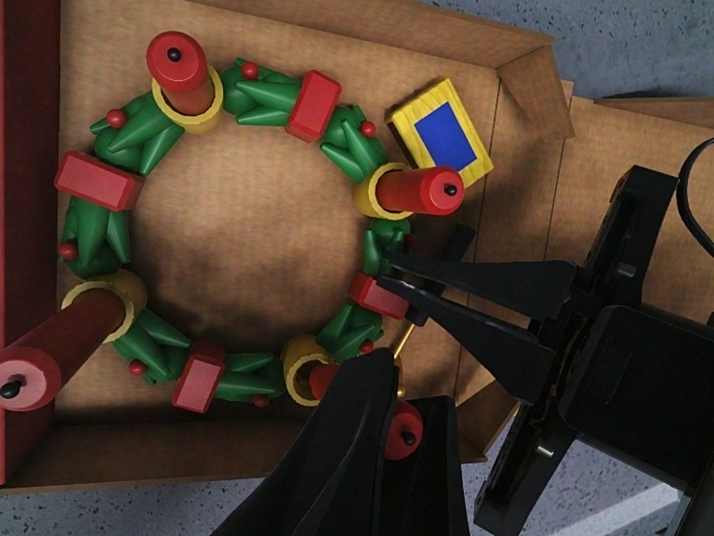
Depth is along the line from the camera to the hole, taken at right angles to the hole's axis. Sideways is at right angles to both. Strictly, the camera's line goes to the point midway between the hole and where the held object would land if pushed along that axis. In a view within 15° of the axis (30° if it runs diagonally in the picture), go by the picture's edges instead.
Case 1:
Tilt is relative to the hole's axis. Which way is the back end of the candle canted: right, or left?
It's canted right.
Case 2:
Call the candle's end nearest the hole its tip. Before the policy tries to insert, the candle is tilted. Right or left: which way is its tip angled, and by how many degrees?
Left, 11 degrees
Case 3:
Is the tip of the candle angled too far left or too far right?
Too far left
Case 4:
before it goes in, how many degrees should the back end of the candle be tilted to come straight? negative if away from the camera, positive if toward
-6°
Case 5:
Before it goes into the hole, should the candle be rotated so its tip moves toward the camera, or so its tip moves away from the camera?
It should be rotated so its tip moves toward the camera.
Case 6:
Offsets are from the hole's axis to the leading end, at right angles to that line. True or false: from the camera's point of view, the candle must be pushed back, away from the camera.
True
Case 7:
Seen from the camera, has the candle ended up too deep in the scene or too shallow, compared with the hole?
Too shallow
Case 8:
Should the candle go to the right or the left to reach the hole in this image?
The left
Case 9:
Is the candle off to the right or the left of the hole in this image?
The right
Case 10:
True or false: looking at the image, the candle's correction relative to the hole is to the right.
False
